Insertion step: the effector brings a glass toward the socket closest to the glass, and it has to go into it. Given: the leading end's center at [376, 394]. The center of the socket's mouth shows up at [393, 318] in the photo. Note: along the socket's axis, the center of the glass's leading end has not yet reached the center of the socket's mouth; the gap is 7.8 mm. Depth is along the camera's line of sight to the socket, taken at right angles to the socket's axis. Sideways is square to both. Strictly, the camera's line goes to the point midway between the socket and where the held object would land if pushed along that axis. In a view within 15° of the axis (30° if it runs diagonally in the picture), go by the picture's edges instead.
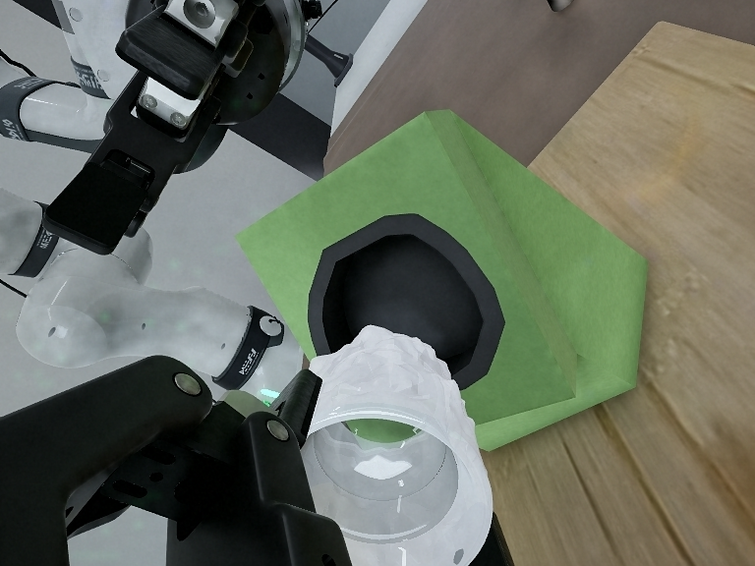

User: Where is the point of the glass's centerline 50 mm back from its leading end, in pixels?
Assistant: [365, 492]

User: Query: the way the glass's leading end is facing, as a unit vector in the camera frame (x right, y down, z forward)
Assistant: [0.06, -0.29, 0.95]

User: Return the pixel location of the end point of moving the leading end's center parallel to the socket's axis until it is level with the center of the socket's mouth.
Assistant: [384, 383]

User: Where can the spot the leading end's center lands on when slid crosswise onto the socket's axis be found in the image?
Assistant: [385, 327]

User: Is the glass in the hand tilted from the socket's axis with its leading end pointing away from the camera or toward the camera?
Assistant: Away

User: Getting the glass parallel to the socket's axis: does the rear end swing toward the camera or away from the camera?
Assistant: Away

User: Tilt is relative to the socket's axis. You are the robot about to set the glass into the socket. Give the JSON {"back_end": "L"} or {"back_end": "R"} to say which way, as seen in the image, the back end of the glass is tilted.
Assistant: {"back_end": "R"}

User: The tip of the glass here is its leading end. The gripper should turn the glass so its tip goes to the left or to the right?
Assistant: So the tip goes to the right.

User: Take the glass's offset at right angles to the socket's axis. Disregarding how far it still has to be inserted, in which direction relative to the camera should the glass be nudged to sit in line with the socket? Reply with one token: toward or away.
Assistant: toward

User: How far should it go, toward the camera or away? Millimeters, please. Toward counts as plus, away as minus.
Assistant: +25.0 mm
